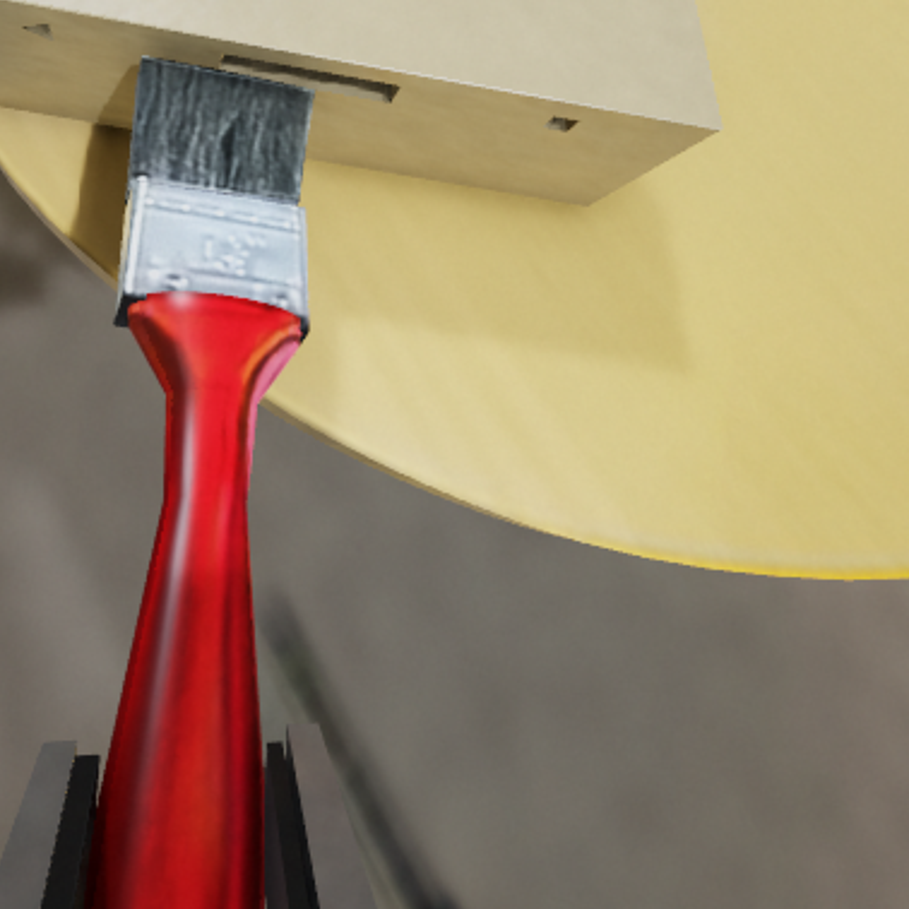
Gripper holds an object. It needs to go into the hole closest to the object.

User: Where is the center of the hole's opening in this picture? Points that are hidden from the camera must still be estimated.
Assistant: x=309, y=79
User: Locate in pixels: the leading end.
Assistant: x=227, y=84
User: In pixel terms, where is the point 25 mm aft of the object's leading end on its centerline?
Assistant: x=224, y=151
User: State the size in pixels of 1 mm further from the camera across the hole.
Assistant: 1.8
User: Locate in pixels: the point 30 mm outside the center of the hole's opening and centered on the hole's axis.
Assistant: x=296, y=181
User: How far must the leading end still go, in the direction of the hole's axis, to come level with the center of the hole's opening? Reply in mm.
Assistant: 4.4 mm
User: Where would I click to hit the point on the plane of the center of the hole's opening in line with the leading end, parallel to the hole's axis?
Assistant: x=230, y=70
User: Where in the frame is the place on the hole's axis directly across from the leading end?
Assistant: x=307, y=93
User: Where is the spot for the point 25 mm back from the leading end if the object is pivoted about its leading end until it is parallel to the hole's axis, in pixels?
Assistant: x=210, y=168
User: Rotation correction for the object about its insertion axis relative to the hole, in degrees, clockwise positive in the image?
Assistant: -8
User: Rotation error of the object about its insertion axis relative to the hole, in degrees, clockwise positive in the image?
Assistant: +8
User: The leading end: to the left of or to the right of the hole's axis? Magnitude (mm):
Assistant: 21.9 mm left
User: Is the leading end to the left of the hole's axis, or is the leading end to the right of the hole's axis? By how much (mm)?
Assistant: 21.9 mm left
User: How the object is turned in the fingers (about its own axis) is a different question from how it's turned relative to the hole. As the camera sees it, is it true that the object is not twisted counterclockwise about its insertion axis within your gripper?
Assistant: Yes
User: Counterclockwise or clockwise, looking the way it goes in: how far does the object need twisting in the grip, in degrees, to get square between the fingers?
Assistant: counterclockwise, 9 degrees
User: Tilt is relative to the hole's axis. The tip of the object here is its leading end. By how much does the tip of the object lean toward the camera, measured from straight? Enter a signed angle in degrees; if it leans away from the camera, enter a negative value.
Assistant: -21°
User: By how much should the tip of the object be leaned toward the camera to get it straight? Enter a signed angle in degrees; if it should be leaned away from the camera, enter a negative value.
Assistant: 21°
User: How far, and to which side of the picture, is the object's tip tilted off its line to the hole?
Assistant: 7° to the left
